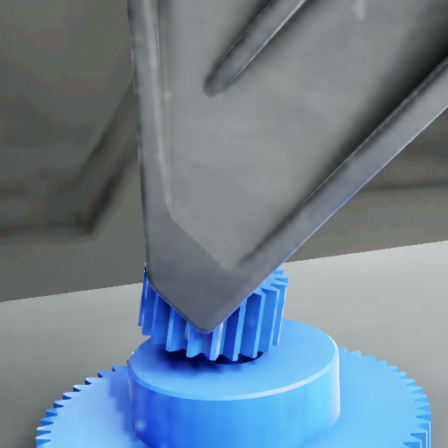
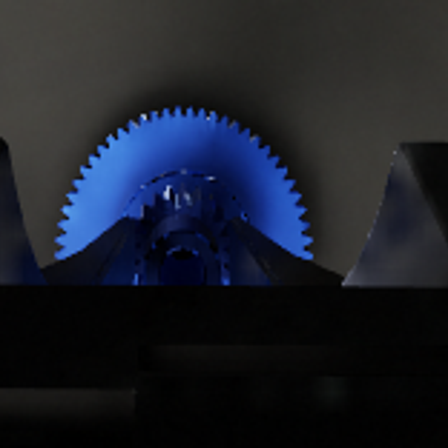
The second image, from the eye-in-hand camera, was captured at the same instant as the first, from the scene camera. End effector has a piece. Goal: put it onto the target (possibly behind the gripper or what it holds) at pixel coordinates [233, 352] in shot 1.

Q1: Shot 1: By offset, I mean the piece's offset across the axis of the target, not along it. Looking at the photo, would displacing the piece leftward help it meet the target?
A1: No
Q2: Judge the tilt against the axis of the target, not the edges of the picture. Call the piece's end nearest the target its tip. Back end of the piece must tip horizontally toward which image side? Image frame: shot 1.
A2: Left
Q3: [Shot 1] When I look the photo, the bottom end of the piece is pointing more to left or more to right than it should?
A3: left
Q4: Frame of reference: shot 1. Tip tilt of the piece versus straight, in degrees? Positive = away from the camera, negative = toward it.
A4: +2°
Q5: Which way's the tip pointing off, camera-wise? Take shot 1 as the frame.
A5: Away from the camera.
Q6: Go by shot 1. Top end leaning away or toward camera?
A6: toward
